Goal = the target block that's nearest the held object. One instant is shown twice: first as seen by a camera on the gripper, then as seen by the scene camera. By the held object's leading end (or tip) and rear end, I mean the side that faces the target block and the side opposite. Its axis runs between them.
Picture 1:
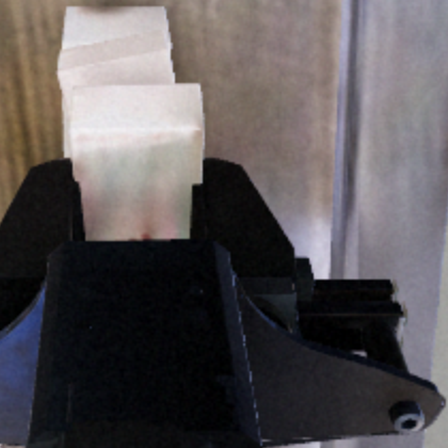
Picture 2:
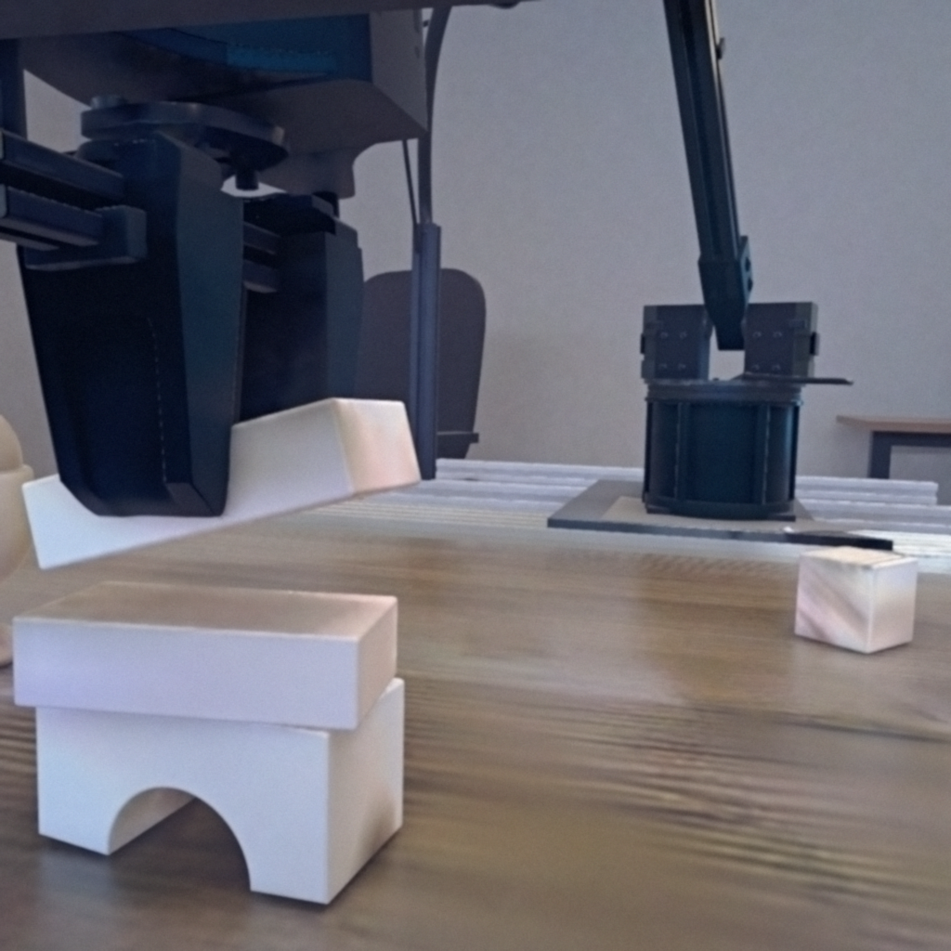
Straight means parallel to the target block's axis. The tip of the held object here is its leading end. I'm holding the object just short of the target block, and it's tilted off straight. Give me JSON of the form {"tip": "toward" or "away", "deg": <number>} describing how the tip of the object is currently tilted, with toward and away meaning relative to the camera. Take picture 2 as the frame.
{"tip": "toward", "deg": 10}

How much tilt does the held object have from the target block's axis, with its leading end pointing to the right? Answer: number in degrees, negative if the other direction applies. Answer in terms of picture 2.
+12

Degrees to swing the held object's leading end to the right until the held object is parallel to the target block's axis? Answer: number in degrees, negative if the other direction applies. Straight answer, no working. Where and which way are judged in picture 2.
-12

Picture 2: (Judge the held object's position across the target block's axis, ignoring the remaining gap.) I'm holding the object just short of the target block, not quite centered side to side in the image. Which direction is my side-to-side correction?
Leftward.

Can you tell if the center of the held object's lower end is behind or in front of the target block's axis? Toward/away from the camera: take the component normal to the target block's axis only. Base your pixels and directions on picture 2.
in front

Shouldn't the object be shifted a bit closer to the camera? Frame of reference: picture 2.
No

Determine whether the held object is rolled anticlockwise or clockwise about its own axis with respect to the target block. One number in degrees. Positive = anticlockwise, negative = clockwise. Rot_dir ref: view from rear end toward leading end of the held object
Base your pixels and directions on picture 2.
-10

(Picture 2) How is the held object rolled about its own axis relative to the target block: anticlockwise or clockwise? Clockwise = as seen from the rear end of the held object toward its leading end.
clockwise
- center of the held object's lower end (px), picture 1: (138, 174)
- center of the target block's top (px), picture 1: (134, 160)
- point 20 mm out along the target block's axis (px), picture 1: (136, 201)
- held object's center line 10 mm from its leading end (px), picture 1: (138, 204)
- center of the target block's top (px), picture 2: (216, 605)
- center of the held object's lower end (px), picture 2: (236, 526)
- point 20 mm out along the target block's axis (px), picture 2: (216, 492)
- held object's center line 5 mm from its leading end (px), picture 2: (230, 497)
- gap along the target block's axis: 14.5 mm
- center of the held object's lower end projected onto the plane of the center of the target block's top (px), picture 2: (236, 608)
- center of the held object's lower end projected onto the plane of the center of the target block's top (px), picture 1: (136, 146)
